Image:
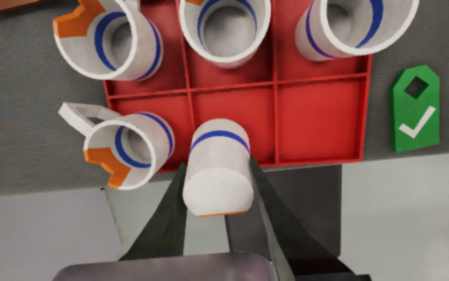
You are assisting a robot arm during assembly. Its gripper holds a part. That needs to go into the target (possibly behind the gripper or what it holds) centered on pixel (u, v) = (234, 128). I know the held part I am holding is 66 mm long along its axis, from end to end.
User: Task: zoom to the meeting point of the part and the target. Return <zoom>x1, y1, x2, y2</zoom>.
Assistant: <zoom>120, 10, 330, 220</zoom>
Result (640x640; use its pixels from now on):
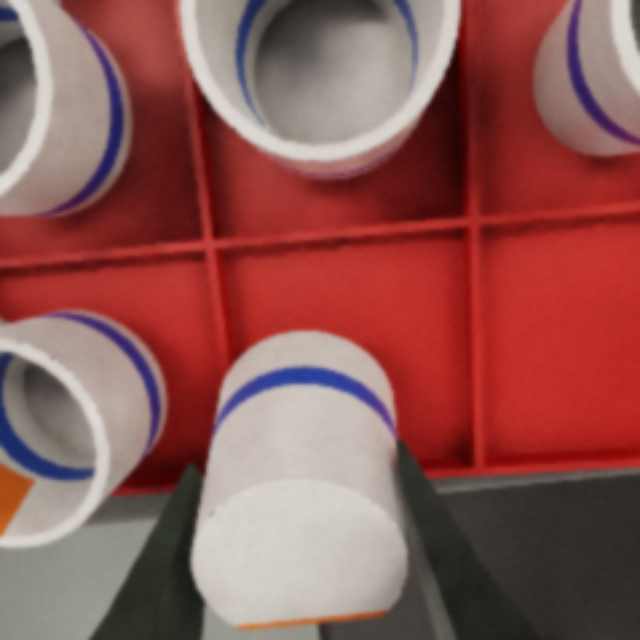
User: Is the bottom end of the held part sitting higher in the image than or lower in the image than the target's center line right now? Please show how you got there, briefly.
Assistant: Leading end at [306, 411], target at [349, 362]
Gap along the axis ≈ 11.9 mm
Pushed straight in, it lands at [309, 401]
Its miss has a component of 39.4 px toward the bottom of the picture
Scale that way ≈ 3.09 px/mm
Offset = 39.4 / 3.09 = 12.8 mm
=> Lower
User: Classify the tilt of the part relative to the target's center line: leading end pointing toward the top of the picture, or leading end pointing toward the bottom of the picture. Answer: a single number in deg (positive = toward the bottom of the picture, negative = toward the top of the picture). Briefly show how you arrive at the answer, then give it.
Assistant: Leading end at [306, 411]
50 mm back along its center line: [302, 519]
If it were straight, that would be at [288, 477]
The difference has a component of 44.2 px toward the bottom of the picture
At about 4.12 px/mm, that's 44.2 / 4.12 = 10.7 mm
Its rear end leans asin(10.7 / 50) = 12° that way, so its leading end points toward the top of the picture
=> -12
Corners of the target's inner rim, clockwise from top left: [213, 248], [470, 225], [475, 468], [243, 481]
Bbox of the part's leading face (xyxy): [219, 330, 393, 483]
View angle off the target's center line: 12°
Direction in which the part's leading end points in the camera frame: [0.00, -0.47, 0.89]
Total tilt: 13°
